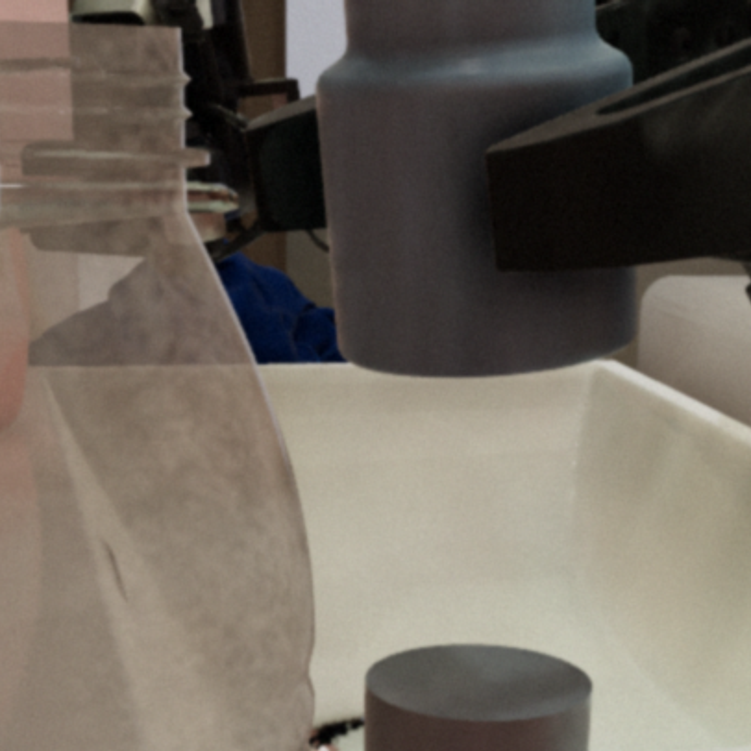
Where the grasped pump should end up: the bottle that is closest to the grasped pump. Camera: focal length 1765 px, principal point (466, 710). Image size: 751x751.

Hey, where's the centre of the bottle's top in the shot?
(478, 680)
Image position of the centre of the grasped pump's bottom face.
(488, 344)
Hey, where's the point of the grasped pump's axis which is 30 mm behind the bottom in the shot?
(470, 20)
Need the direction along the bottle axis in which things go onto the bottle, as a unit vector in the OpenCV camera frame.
[-0.03, 0.94, 0.35]
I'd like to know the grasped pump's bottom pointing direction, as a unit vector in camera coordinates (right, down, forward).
[0.06, 0.91, 0.40]
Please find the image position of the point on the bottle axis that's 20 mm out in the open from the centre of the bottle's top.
(486, 491)
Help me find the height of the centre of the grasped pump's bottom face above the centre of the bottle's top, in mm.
33.9 mm
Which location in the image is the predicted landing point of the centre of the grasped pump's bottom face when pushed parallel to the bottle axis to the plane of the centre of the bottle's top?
(475, 667)
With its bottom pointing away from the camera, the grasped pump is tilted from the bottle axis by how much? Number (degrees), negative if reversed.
3
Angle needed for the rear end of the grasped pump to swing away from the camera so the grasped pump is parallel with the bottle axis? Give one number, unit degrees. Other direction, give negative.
3
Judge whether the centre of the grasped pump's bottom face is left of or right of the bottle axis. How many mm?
left, 0.4 mm
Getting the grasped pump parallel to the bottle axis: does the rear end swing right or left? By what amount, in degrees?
right, 5°
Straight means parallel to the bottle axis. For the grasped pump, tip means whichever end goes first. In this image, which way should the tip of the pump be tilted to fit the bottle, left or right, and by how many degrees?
Left, 5 degrees
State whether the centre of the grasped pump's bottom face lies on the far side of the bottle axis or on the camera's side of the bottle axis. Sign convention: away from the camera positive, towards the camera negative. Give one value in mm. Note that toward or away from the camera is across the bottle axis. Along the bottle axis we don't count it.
3.9
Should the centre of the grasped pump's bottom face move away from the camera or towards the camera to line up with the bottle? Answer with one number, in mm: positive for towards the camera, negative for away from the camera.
3.9
